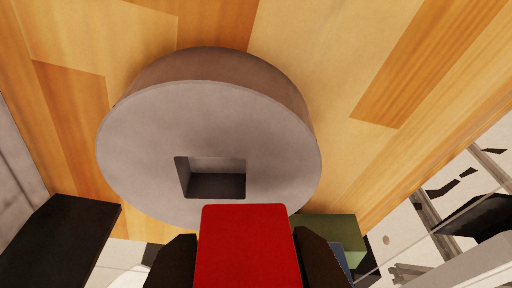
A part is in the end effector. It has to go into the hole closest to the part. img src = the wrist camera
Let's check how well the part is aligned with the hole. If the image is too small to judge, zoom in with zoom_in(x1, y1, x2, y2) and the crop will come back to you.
zoom_in(80, 38, 330, 288)
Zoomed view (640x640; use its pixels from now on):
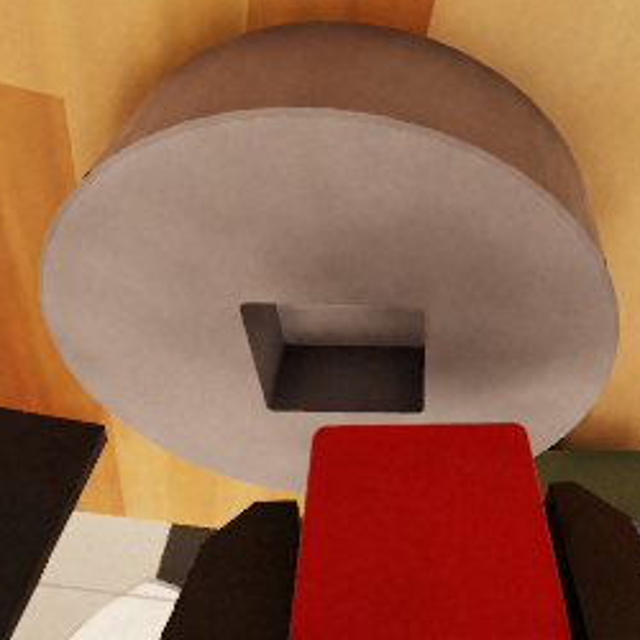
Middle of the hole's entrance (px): (339, 363)
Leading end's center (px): (418, 477)
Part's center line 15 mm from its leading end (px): (421, 577)
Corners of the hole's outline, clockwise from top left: (237, 302), (425, 306), (424, 413), (267, 411)
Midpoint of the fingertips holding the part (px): (421, 532)
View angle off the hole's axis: 51°
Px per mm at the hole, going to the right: 5.6
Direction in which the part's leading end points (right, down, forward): [-0.07, -0.65, 0.76]
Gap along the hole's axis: 22.9 mm
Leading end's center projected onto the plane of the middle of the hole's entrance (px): (422, 361)
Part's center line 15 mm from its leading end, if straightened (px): (414, 578)
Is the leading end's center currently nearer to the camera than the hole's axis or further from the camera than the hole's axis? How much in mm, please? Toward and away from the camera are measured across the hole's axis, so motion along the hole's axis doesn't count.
2.5 mm nearer
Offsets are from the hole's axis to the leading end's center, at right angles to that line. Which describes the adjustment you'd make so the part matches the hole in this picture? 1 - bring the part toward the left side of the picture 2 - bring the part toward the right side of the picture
1
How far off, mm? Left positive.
-14.9 mm
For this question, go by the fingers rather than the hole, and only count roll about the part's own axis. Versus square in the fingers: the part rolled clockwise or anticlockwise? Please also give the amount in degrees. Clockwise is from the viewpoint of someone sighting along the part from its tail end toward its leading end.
2° clockwise
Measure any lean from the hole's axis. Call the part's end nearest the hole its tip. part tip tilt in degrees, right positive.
-3
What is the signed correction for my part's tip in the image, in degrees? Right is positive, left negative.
3°
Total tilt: 4°
